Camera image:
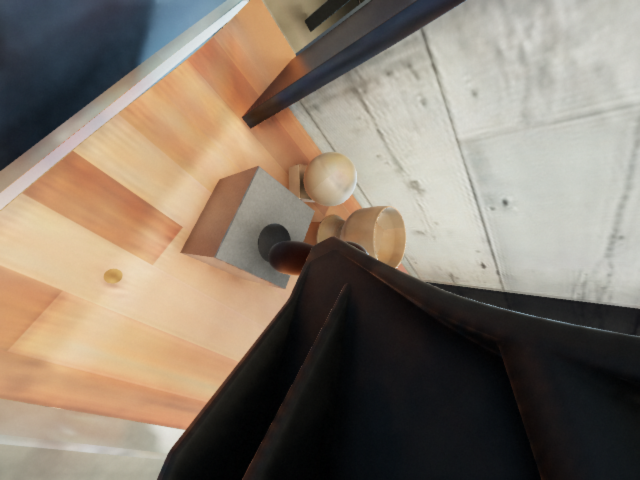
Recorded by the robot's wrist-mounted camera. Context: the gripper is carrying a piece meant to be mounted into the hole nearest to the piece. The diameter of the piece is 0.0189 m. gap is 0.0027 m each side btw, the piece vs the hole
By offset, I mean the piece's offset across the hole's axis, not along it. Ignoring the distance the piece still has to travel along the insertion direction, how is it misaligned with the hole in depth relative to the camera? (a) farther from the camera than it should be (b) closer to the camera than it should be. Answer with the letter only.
a
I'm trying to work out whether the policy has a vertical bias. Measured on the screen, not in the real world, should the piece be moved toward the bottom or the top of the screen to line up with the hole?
Top
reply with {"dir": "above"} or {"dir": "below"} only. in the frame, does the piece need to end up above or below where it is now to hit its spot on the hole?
{"dir": "above"}
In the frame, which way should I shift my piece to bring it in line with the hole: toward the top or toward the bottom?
top
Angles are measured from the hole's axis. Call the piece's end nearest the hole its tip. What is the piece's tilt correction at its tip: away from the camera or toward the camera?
The tip needs 13° toward the camera.
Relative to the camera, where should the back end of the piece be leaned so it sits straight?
Away from the camera
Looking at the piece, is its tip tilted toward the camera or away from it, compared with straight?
away
